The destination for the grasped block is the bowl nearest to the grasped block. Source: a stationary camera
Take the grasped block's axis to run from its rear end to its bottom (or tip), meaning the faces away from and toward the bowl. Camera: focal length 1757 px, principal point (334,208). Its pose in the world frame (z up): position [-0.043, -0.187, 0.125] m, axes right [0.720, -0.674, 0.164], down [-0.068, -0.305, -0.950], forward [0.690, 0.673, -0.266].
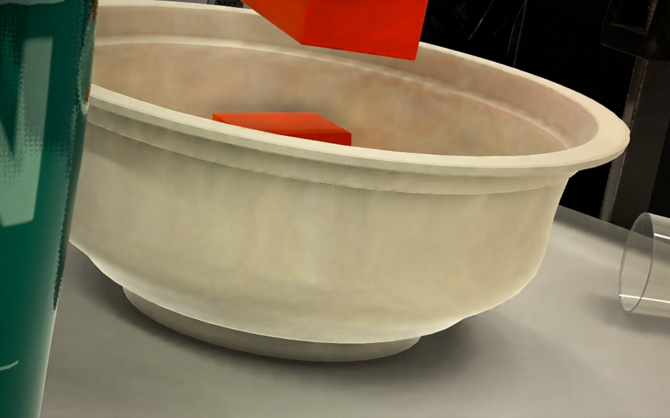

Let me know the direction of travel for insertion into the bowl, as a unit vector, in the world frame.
[0.00, 0.00, -1.00]
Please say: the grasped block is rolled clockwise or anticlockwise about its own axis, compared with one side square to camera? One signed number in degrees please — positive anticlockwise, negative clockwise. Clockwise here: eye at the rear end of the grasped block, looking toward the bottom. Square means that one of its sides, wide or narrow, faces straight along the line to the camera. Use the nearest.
+20
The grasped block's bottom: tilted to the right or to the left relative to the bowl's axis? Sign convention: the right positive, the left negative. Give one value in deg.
-2
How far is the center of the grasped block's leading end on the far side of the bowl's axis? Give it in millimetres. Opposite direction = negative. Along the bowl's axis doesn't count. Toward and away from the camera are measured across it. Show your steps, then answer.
Bottom at (319,27), bowl at (311,72)
Gap along the axis ≈ 8.9 mm
Pushed straight in, it lands at (314,62)
Its miss has a component of 10.5 px further from the camera
Scale that way ≈ 0.78 px/mm
Offset = 10.5 / 0.78 = 13.5 mm
=> +13.5
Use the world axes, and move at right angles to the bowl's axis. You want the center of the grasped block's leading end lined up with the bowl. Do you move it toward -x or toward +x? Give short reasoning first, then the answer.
Move to the right ≈ -0.1 mm, along [0.72, -0.70, 0.00]
Move further from the camera ≈ -13.5 mm, along [0.70, 0.72, 0.00]
x: -0.1 × 0.72 + -13.5 × 0.7 = -9.5 mm
=> -x
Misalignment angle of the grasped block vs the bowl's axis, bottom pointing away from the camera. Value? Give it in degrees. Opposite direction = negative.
-1
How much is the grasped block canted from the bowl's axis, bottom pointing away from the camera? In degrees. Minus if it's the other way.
-1
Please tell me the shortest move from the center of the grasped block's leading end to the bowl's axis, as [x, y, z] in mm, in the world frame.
[-9.5, -9.6, 0.0]
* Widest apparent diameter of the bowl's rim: 583 px
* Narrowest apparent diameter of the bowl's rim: 114 px
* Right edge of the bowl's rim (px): (596,120)
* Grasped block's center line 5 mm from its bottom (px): (323,7)
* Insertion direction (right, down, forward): [-0.16, 0.95, 0.27]
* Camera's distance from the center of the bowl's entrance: 42.6 cm
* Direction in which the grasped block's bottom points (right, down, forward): [-0.20, 0.95, 0.24]
